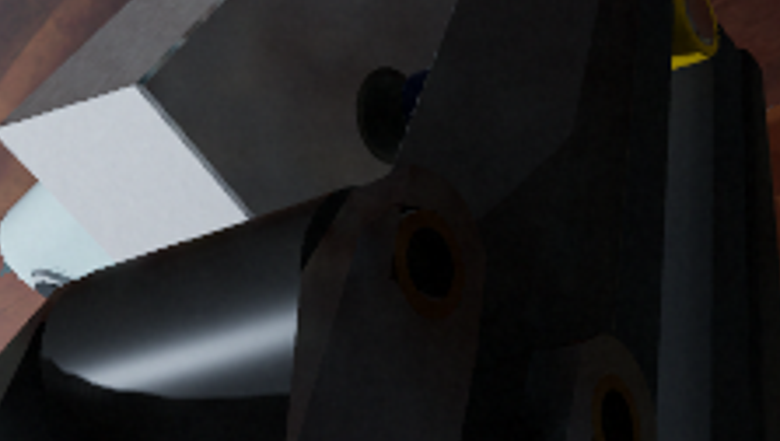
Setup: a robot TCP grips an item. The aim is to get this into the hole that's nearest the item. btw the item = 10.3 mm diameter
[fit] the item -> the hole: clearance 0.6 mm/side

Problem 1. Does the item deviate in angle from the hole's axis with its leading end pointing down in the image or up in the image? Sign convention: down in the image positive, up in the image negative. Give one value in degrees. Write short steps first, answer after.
Leading end at [416, 111]
30 mm back along its center line: [599, 48]
If it were straight, that would be at [597, 69]
The difference has a component of 20.1 px up in the image
At about 8.2 px/mm, that's 20.1 / 8.2 = 2.5 mm
Its rear end leans asin(2.5 / 30) = 5° that way, so its leading end points down in the image
Answer: 5

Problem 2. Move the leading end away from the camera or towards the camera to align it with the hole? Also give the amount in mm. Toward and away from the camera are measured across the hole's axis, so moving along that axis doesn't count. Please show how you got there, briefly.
Leading end at [416, 111], hole at [391, 115]
Gap along the axis ≈ 6.9 mm
Pushed straight in, it lands at [381, 119]
Its miss has a component of 11.1 px towards the camera
Scale that way ≈ 4.87 px/mm
Offset = 11.1 / 4.87 = 2.3 mm
Answer: 2.3 mm away

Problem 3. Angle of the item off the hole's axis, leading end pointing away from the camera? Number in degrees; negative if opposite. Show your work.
If it were straight, the item would be seen about 48° from end-on
It's seen about 52° from end-on
Its rear end leans 52 - 48 = 4° away from the camera, so its leading end points towards the camera
Answer: -4

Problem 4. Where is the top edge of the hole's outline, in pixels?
[383, 76]

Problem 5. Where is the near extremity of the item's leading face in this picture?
[395, 116]

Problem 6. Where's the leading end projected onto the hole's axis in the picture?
[427, 107]
